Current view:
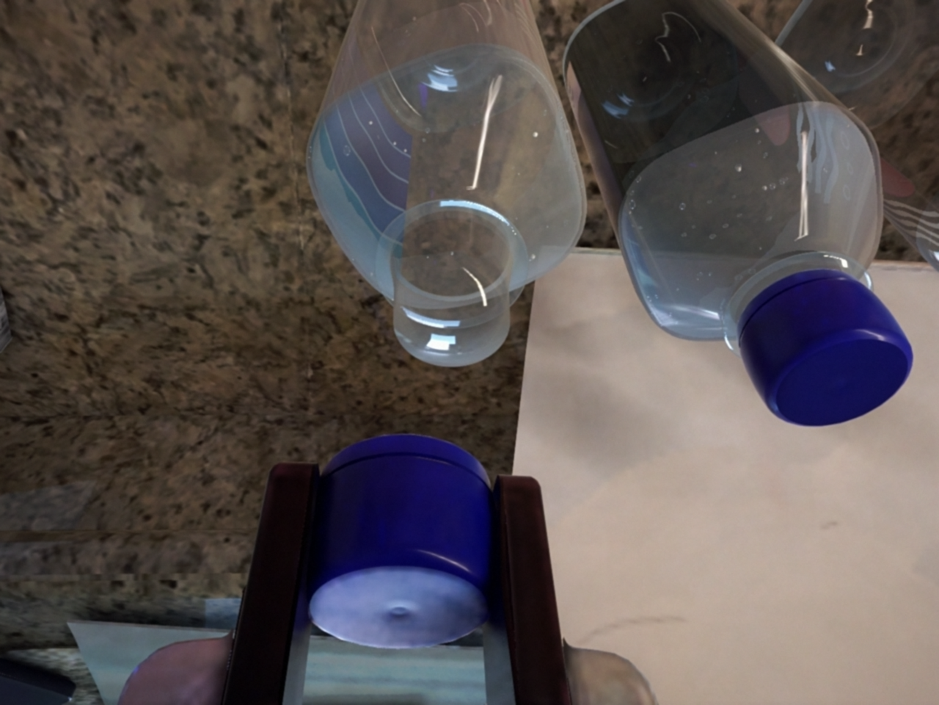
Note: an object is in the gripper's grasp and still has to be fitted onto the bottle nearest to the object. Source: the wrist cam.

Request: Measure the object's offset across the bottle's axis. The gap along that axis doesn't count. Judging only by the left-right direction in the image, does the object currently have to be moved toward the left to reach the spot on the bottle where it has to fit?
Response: No
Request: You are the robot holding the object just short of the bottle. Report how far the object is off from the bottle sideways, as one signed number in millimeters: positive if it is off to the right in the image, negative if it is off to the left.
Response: -7 mm
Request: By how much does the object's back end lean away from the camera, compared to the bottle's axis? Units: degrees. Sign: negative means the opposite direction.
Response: 0
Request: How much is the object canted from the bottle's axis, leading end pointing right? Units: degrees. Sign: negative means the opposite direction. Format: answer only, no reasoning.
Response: 0
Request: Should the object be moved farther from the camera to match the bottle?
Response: No
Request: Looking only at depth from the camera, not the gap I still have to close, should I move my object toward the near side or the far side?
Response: Toward the near side.
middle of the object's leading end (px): [405, 486]
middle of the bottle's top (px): [451, 325]
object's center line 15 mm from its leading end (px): [401, 568]
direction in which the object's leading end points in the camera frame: [-0.03, -0.68, 0.73]
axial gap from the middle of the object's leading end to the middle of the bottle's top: 31 mm
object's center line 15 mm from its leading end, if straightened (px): [400, 568]
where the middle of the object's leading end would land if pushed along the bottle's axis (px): [412, 360]
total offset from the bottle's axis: 12 mm
